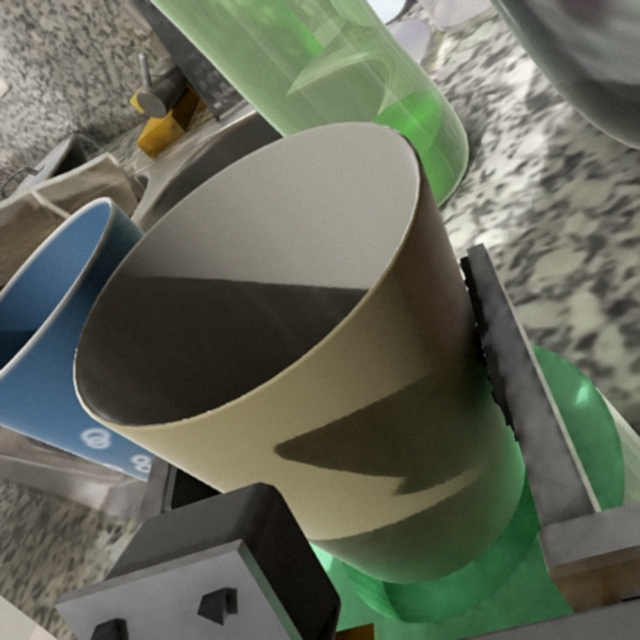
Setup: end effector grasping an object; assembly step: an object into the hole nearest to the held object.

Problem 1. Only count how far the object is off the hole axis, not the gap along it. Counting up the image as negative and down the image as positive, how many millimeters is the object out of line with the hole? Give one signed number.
-1.1 mm
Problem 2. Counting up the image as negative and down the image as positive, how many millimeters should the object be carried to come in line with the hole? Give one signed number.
+1.1 mm
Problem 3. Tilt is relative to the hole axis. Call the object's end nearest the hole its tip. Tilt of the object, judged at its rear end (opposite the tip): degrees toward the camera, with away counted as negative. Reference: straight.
7°
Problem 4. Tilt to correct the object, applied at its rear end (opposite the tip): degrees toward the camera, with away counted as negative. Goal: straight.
-7°
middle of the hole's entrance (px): [434, 495]
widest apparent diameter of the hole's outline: 250 px
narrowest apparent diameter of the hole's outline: 189 px
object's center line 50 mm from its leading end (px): [336, 378]
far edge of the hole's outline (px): [370, 446]
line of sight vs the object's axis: 39°
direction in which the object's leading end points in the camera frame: [0.50, 0.64, 0.59]
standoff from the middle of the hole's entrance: 7.4 mm
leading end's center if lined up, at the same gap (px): [419, 484]
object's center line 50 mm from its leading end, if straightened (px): [305, 391]
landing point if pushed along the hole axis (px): [437, 493]
